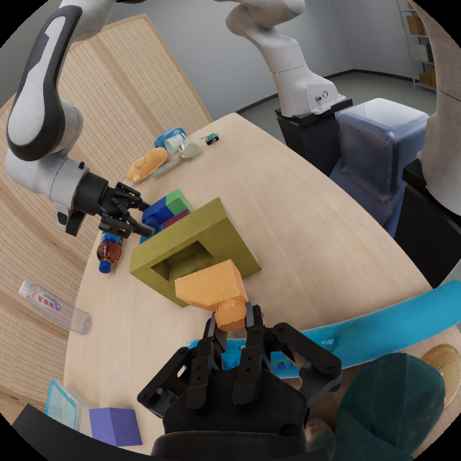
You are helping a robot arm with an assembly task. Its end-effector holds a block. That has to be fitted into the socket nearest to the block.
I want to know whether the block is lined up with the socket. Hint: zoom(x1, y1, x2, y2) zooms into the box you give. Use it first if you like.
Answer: zoom(130, 160, 330, 360)
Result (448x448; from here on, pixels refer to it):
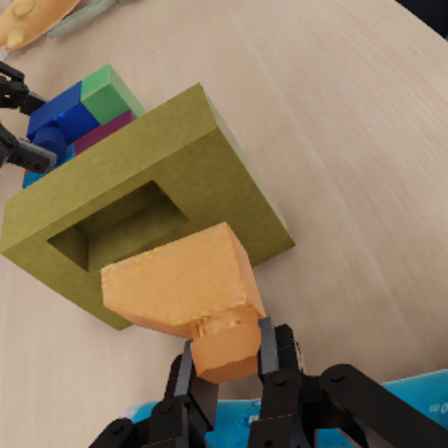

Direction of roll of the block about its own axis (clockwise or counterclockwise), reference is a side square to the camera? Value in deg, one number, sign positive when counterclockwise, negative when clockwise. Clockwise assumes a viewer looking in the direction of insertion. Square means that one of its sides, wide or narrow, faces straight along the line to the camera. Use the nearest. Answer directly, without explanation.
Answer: 18

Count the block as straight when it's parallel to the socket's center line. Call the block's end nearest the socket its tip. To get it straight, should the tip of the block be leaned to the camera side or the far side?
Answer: Lean it 8° to the far side.

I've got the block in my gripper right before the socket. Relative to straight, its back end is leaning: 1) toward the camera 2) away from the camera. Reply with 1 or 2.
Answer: 2

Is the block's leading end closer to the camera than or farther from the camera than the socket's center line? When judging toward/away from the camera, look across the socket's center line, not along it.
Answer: Closer

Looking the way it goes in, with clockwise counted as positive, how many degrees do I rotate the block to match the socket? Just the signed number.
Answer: -6

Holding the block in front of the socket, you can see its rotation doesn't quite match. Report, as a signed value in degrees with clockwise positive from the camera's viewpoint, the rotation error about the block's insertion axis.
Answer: +6 degrees
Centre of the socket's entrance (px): (117, 231)
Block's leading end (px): (174, 260)
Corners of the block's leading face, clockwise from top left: (99, 267), (226, 220), (246, 251), (132, 292)
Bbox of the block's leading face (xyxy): [99, 220, 246, 292]
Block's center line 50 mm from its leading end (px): (197, 364)
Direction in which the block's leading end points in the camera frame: [-0.23, -0.72, 0.65]
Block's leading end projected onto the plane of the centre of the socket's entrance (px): (165, 218)
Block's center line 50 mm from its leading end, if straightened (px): (198, 357)
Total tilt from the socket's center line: 8°
